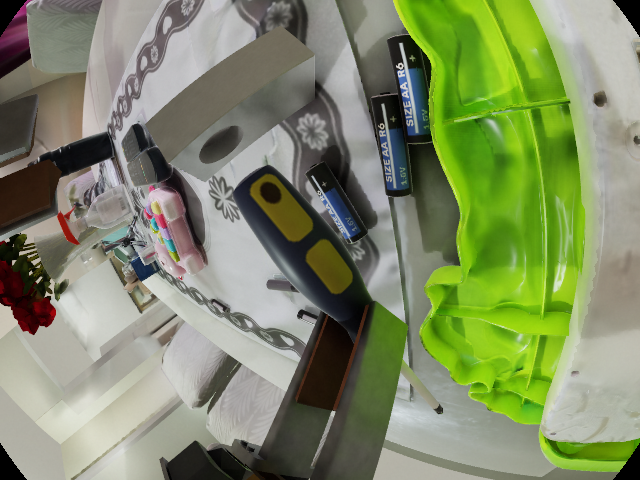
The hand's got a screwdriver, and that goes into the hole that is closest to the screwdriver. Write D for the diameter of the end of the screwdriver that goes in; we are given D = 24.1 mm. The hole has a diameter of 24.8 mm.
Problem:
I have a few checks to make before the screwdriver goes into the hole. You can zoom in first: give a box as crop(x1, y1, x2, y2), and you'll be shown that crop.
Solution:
crop(80, 100, 370, 390)
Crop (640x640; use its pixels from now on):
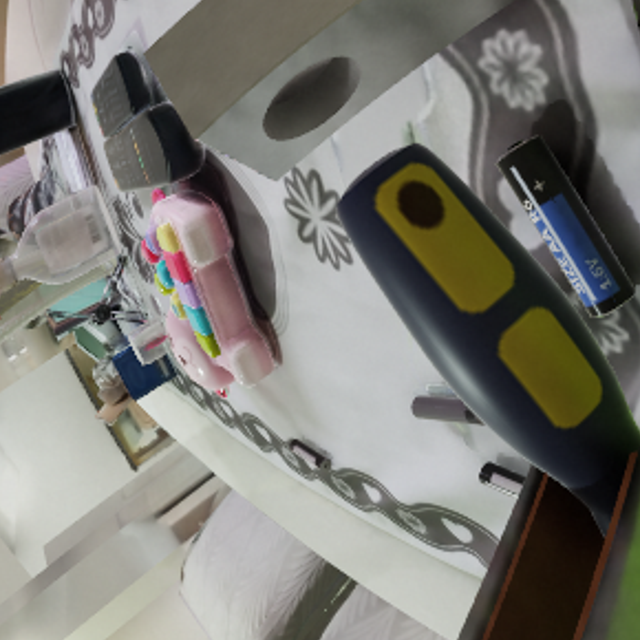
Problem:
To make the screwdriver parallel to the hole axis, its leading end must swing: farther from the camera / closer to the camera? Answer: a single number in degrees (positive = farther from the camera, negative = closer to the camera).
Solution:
13
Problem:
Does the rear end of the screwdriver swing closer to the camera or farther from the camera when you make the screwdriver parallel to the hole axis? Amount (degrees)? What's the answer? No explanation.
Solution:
13 deg closer
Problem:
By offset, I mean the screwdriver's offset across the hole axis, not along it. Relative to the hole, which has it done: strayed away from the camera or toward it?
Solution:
toward
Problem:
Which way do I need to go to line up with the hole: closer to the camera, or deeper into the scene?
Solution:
Deeper into the scene.
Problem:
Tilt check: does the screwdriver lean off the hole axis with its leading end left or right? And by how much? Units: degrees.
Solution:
0 deg
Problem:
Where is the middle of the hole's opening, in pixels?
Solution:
(313, 99)
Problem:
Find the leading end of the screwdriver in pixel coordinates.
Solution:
(372, 169)
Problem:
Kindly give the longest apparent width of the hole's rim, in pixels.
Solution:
117
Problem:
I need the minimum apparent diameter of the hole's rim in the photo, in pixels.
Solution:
54
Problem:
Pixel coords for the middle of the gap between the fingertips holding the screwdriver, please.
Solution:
(624, 483)
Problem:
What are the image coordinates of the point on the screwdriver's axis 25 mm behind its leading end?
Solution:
(451, 270)
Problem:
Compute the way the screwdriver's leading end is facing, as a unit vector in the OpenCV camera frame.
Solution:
[-0.60, -0.77, -0.24]
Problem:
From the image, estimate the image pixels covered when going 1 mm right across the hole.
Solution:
4.7
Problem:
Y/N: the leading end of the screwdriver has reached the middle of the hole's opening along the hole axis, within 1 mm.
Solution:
no
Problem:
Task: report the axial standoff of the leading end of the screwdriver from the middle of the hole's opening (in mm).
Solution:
23.9
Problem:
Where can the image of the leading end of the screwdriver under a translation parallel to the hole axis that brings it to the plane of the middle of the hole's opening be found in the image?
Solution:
(307, 84)
